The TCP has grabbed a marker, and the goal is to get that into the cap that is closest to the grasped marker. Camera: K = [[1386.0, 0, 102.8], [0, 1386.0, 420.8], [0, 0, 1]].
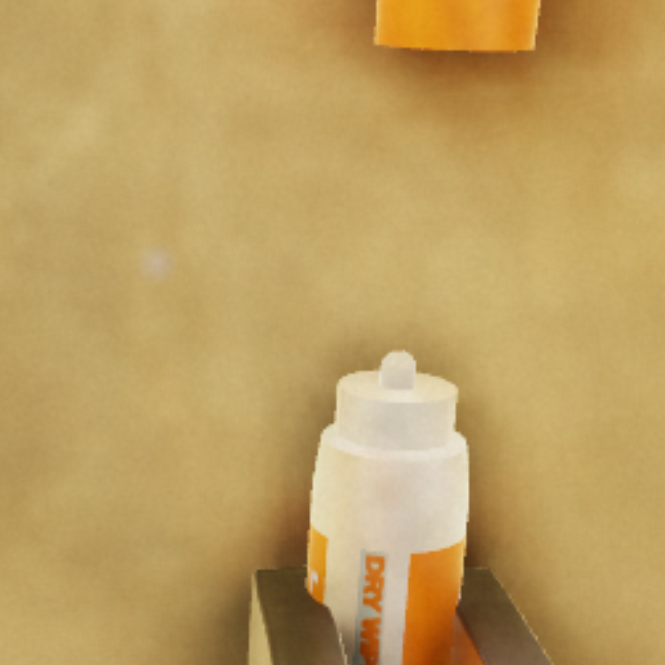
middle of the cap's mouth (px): (453, 45)
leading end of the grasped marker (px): (399, 351)
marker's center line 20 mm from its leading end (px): (387, 523)
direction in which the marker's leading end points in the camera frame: [0.01, -0.95, -0.31]
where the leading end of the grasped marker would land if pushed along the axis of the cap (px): (428, 44)
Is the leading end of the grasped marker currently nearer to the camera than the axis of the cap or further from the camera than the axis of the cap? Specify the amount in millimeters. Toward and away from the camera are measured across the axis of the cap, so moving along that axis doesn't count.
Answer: Can't tell exactly from this view: probably between 3.0 mm nearer and 15.0 mm further. A closer look or another angle would help.
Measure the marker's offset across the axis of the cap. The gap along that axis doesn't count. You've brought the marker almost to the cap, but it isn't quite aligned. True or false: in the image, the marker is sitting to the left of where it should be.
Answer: True
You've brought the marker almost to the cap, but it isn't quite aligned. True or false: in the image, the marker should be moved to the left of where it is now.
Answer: False
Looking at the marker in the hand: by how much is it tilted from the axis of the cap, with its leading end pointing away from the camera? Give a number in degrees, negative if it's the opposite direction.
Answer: 1
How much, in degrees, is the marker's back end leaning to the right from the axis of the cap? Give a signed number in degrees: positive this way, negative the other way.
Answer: 1
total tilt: 1°
